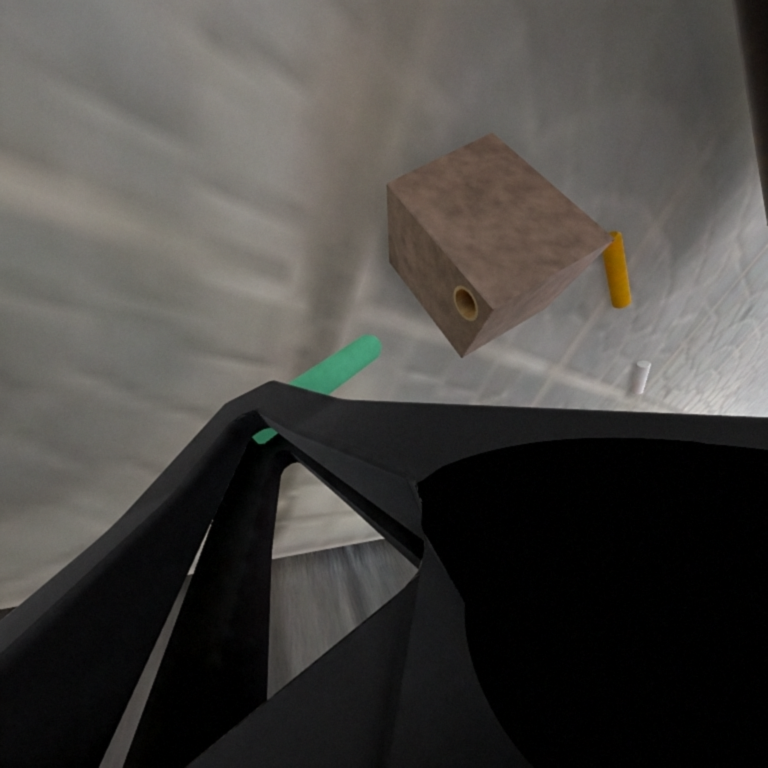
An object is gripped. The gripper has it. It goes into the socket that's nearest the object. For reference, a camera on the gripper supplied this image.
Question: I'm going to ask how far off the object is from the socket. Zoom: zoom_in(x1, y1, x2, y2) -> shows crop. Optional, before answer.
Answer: zoom_in(280, 190, 560, 470)
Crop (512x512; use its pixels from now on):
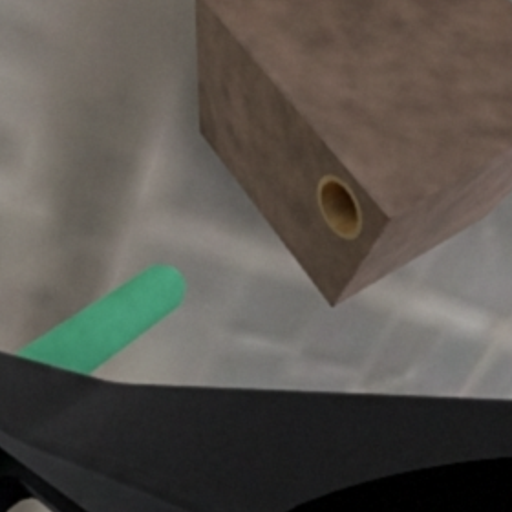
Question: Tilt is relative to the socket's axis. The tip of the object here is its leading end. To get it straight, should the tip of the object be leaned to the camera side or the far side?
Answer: Lean it 19° to the camera side.
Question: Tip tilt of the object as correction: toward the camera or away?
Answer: As correction, the tip should be tilted 19° toward the camera.
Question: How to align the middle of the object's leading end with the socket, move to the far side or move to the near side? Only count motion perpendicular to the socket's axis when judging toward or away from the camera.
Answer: near side
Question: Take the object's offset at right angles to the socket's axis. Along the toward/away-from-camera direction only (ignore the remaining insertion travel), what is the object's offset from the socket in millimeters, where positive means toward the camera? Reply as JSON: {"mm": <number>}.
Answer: {"mm": -5.0}
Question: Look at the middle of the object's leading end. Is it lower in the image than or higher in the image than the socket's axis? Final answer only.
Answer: higher
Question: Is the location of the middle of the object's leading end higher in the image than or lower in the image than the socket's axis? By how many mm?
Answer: higher, 3.1 mm
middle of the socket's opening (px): (338, 208)
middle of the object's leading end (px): (175, 279)
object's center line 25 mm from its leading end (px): (60, 360)
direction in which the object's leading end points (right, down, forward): [0.71, -0.57, 0.40]
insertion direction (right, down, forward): [0.86, -0.50, 0.11]
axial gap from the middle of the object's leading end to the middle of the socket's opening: 30.8 mm
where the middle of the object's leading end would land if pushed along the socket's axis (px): (318, 199)
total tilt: 20°
